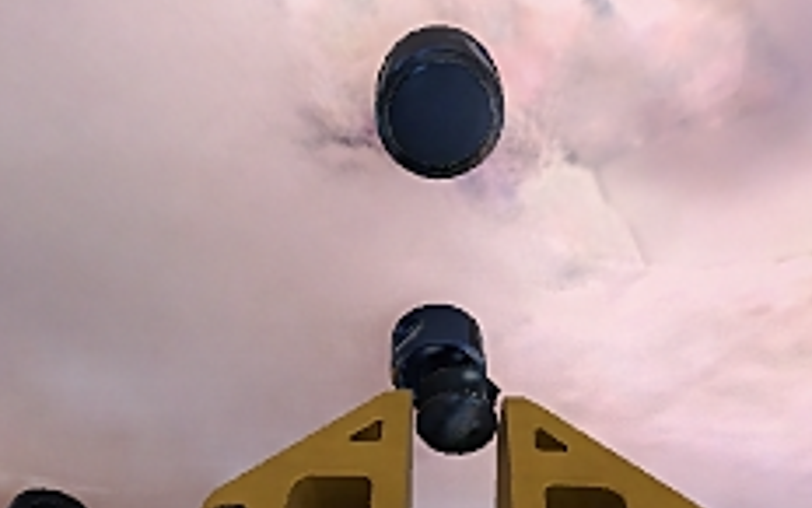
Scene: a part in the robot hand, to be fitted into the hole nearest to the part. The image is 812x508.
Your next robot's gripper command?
Tilt the part's tail end 3° right and 3° farther from the camera, pivoting on its leading end. Move the part 2.8 mm left and 1.6 mm closer to the camera. Then guide it straight in.

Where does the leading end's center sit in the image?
[456, 396]

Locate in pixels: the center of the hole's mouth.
[438, 377]

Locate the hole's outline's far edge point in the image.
[440, 405]

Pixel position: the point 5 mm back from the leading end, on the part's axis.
[456, 416]

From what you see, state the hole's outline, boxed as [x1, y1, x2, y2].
[399, 346, 478, 405]

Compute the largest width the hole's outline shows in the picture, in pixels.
79

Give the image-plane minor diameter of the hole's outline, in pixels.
58

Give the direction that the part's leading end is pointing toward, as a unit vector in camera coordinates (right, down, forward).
[0.03, -0.66, 0.75]

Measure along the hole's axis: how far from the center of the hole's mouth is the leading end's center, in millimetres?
3.2 mm

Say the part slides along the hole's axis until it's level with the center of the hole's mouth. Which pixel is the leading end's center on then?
[455, 383]
